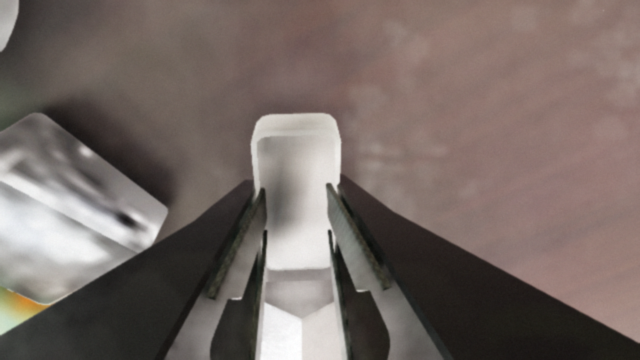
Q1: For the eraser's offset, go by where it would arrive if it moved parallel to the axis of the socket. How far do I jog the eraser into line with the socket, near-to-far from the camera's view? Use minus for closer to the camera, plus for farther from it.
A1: +4 mm
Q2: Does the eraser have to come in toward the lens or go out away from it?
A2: out
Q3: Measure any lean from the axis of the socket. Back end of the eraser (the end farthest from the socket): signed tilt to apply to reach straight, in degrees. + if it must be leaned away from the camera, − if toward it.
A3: -4°
